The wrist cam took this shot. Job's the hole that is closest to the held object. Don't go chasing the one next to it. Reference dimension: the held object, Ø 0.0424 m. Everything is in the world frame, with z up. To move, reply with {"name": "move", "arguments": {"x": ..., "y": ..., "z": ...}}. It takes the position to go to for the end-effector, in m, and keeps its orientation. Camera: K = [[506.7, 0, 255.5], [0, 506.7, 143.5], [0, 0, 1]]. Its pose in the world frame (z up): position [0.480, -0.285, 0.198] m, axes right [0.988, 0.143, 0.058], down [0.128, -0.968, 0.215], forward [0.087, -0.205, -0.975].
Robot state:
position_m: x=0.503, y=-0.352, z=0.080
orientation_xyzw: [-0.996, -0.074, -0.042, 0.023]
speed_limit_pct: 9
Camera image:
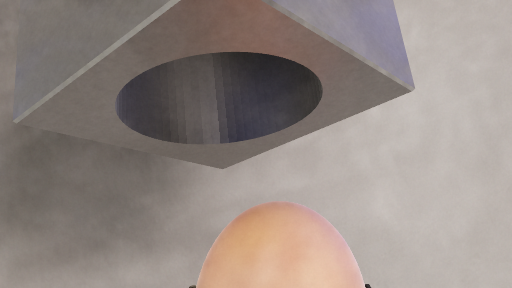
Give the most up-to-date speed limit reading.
9%
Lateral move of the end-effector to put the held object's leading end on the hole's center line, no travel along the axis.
{"name": "move", "arguments": {"x": 0.488, "y": -0.339, "z": 0.105}}
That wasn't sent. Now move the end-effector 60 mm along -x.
{"name": "move", "arguments": {"x": 0.443, "y": -0.352, "z": 0.080}}
